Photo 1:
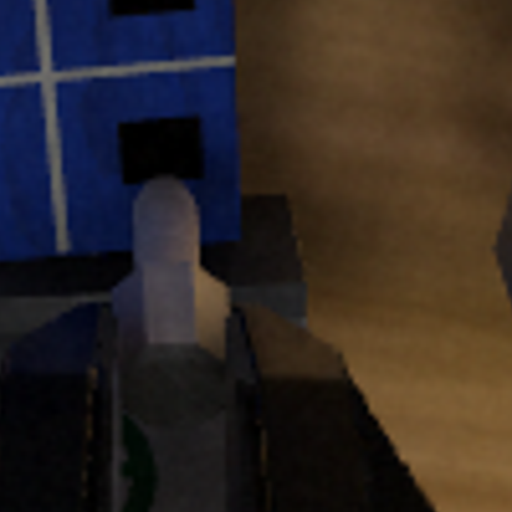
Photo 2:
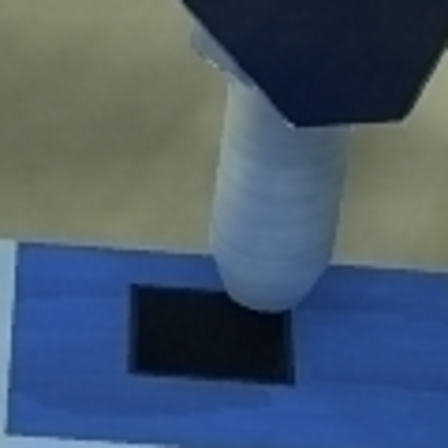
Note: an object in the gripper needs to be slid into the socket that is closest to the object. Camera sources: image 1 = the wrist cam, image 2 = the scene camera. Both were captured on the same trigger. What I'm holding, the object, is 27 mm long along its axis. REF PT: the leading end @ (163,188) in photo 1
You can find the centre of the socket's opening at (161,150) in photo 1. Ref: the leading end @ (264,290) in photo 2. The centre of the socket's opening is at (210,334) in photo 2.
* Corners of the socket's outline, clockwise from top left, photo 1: (121,124), (198,117), (200,175), (125,182)
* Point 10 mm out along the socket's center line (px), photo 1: (171,217)
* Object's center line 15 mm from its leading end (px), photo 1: (169,297)
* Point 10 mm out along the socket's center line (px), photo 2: (229,170)
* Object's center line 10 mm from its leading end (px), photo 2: (287,132)
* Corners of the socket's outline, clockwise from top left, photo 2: (136,287), (283,298), (288,382), (135,371)
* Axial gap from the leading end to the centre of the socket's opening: 0.3 cm
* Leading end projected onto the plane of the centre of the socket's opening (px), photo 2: (258,339)
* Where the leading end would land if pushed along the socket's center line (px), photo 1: (160,168)
